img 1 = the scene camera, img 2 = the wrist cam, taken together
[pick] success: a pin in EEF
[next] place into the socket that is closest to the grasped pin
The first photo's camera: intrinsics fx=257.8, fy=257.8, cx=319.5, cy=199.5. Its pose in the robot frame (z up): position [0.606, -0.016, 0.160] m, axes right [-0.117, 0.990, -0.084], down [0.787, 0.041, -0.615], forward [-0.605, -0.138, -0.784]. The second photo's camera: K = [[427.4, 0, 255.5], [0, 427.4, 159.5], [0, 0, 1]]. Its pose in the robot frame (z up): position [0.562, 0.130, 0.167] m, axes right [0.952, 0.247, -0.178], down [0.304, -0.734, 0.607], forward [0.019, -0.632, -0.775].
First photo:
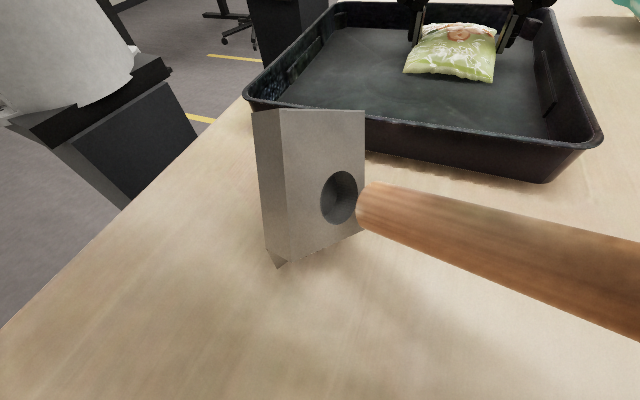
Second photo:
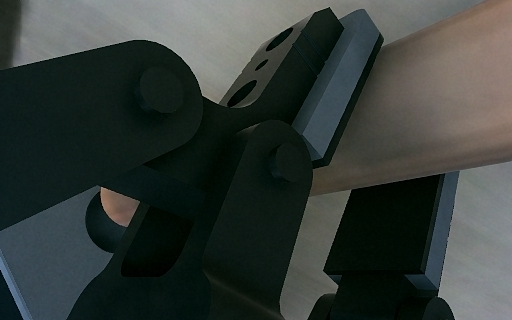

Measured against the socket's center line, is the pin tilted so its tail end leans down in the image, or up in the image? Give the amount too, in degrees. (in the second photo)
0.3 degrees up
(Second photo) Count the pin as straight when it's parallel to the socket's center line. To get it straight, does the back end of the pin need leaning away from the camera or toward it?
Toward the camera
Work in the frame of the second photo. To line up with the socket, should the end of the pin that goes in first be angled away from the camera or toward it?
away
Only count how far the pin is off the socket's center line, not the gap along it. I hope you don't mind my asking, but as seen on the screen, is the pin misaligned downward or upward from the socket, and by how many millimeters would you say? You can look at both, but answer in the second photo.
Upward, 8.6 mm
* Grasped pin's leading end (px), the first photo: [369, 204]
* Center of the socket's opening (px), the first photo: [340, 198]
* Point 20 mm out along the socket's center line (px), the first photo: [369, 204]
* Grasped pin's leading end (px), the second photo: [130, 195]
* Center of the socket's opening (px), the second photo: [121, 218]
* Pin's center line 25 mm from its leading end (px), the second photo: [159, 186]
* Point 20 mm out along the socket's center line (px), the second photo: [137, 215]
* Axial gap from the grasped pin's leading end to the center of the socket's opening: 14.1 mm
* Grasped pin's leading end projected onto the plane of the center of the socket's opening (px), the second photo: [119, 198]
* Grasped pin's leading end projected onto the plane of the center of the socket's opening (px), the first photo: [350, 200]
